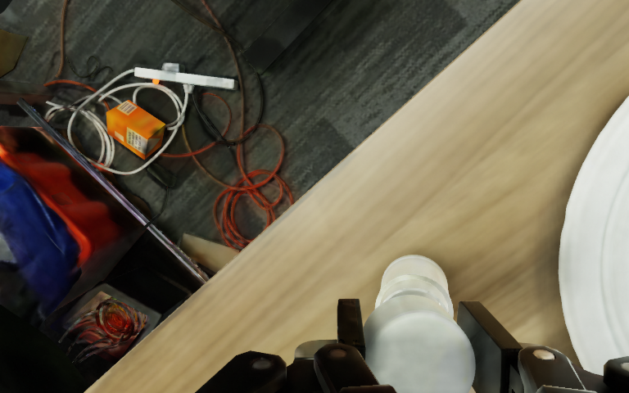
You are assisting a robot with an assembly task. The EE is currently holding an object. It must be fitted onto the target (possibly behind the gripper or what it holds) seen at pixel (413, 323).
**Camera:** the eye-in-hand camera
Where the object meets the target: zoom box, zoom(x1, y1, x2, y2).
zoom(310, 173, 530, 393)
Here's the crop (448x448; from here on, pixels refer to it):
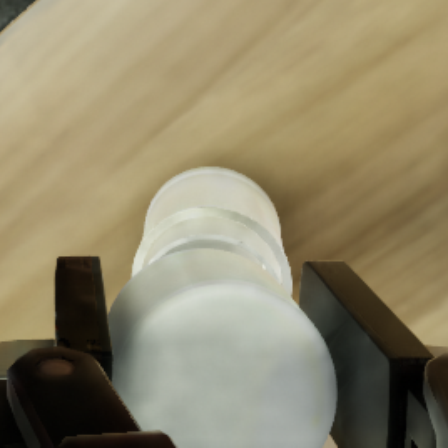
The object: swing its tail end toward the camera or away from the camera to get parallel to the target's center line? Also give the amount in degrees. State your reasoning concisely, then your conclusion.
Leading end at (202, 347)
20 mm back along its center line: (227, 396)
If it were straight, that would be at (200, 408)
The difference has a component of 11.7 px toward the camera
At about 6.54 px/mm, that's 11.7 / 6.54 = 1.8 mm
Its tail end leans asin(1.8 / 20) = 5° that way, so its leading end points away from the camera
=> away, 5°
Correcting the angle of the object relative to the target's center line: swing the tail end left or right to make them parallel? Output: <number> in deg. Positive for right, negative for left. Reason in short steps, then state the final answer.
Leading end at (202, 347)
20 mm back along its center line: (227, 396)
If it were straight, that would be at (200, 408)
The difference has a component of 26.9 px right
At about 7.17 px/mm, that's 26.9 / 7.17 = 3.8 mm
Its tail end leans asin(3.8 / 20) = 11° that way, so its leading end points left
=> -11
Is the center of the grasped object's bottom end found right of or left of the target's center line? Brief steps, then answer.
Leading end at (202, 347), target at (210, 306)
Gap along the axis ≈ 37.4 mm
Pushed straight on, it lands at (203, 265)
Its miss has a component of 7.1 px left
Scale that way ≈ 5.11 px/mm
Offset = 7.1 / 5.11 = 1.4 mm
=> left
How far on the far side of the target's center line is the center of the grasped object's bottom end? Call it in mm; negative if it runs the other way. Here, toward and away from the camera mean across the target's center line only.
-8.5
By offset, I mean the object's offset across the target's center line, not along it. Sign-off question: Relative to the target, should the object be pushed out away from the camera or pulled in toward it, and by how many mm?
Out away from the camera, 8.5 mm
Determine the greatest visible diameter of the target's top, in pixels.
152 px
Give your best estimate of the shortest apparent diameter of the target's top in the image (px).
139 px
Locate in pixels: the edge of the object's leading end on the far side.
(202, 445)
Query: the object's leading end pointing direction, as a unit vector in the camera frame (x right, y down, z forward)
[0.01, -0.05, 1.00]
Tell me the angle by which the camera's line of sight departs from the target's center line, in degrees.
23°
